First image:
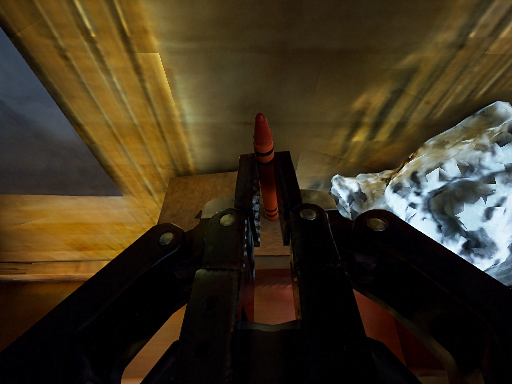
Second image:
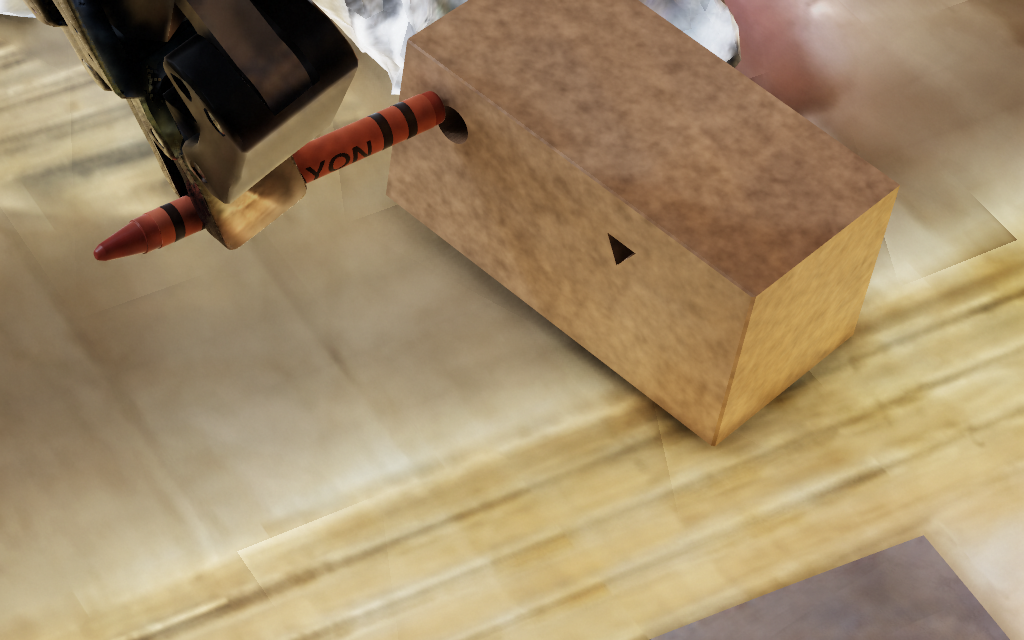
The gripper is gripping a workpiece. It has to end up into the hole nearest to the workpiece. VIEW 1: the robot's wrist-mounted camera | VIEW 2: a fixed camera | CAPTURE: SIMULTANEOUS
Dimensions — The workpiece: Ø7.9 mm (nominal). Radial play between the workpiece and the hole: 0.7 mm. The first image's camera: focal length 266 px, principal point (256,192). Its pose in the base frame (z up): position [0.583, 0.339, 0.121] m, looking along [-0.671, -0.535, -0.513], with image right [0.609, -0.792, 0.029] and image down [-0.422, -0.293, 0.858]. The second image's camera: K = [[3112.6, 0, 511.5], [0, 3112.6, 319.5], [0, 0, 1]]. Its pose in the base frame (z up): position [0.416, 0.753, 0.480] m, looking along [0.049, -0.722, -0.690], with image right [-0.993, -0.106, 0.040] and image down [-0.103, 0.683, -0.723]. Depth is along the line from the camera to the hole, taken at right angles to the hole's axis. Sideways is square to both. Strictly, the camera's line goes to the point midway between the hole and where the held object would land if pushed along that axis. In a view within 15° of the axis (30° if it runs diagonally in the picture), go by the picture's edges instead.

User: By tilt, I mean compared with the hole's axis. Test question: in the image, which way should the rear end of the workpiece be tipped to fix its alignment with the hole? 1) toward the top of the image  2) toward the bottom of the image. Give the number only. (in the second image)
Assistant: 2

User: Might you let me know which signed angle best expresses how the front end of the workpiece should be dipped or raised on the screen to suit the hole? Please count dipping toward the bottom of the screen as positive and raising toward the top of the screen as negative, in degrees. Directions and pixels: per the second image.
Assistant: -9°

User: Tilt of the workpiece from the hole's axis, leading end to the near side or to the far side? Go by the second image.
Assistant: near side
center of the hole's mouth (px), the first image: (267,212)
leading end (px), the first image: (271,216)
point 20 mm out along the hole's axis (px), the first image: (259,197)
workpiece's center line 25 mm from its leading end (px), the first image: (269,197)
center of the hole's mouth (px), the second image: (452,124)
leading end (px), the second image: (436,106)
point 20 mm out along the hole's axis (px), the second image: (388,167)
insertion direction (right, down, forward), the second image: [0.67, -0.49, 0.55]
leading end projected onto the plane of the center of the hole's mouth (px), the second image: (442,102)
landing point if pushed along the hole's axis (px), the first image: (272,217)

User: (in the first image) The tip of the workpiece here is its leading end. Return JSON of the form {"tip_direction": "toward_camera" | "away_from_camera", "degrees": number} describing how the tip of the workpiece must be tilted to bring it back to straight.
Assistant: {"tip_direction": "toward_camera", "degrees": 5}

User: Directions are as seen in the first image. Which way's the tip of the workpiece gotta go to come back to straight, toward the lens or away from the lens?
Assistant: Toward
